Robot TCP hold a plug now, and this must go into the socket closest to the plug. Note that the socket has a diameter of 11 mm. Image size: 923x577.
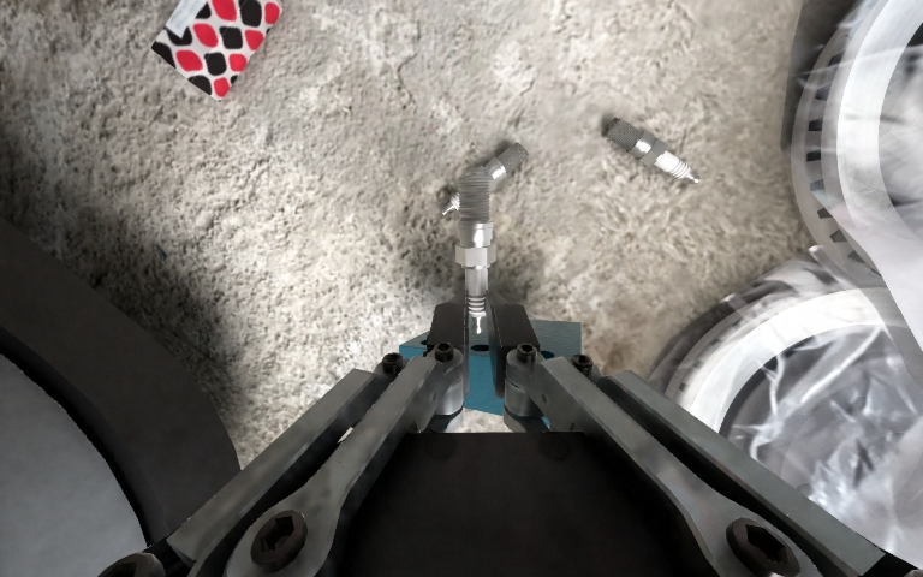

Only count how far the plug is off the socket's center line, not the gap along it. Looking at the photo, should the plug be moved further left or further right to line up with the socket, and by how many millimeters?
Further right, 1.6 mm

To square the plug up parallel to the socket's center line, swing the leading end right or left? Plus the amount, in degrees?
right, 0.2°

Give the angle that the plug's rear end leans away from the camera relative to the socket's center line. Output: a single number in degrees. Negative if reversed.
-12.8

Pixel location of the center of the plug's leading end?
[477, 330]

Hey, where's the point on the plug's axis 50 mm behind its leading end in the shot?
[475, 231]

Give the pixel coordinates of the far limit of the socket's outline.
[481, 344]

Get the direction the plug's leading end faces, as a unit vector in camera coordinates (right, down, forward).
[0.04, 0.94, 0.33]

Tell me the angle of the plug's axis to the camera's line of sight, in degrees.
61.8°

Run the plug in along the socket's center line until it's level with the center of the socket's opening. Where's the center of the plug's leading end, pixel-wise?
[478, 347]

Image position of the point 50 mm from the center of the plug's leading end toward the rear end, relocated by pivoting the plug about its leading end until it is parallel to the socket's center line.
[474, 231]
